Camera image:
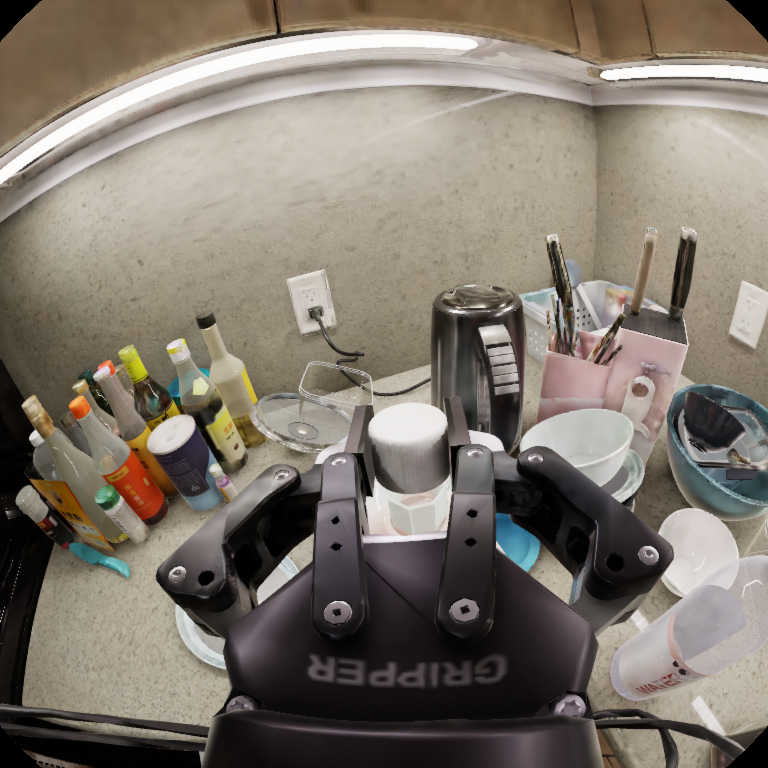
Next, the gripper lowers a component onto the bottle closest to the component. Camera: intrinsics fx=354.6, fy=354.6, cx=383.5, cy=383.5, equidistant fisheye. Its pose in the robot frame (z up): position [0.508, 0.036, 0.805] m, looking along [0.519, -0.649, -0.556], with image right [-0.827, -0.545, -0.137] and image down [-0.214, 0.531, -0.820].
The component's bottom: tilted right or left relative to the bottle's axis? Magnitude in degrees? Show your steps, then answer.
Bottom at (412, 469)
20 mm back along its center line: (408, 429)
If it were straight, that would be at (408, 434)
The difference has a component of 0.8 px right
At about 2.61 px/mm, that's 0.8 / 2.61 = 0.3 mm
Its tail end leans asin(0.3 / 20) = 1° that way, so its bottom points left
=> 1° left
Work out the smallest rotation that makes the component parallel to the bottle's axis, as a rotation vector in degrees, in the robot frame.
[-8, -5, 0]
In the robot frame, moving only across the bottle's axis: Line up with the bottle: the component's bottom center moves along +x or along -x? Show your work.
Move right ≈ 0.2 mm, along [-0.82, -0.58, 0.00]
Move to the far side ≈ -4.8 mm, along [0.58, -0.82, 0.00]
x: 0.2 × -0.82 + -4.8 × 0.58 = -2.9 mm
=> -x
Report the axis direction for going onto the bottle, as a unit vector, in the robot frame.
[0.00, 0.00, -1.00]
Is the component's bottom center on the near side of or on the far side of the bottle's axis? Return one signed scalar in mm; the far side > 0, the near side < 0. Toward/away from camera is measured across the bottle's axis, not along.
4.8
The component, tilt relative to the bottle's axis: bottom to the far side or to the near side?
near side
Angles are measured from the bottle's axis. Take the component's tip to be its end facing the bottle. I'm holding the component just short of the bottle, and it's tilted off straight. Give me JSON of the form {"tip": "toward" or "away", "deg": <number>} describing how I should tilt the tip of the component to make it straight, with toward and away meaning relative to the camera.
{"tip": "away", "deg": 9}
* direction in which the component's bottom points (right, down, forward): [0.13, 0.90, 0.42]
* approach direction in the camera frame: [0.14, 0.82, 0.56]
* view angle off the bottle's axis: 40°
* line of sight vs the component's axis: 51°
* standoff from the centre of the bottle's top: 4.0 mm
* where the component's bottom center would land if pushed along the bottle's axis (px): (413, 475)
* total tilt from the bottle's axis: 9°
